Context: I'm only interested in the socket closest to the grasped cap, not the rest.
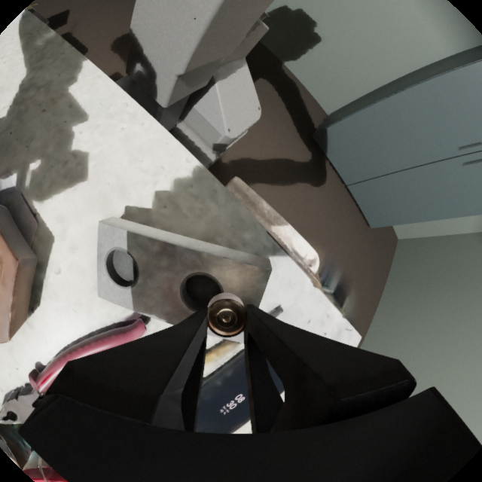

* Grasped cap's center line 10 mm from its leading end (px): [225, 319]

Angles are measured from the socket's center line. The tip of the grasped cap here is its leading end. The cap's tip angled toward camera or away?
away

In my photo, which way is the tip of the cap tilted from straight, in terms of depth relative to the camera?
Away from the camera
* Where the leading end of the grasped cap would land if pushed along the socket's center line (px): [228, 296]
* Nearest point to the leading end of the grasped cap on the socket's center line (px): [195, 308]
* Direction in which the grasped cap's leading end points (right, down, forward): [-0.06, -0.08, 1.00]
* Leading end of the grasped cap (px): [226, 311]

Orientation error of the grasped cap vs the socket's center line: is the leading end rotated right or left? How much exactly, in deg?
Left, 2°
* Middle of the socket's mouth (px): [201, 294]
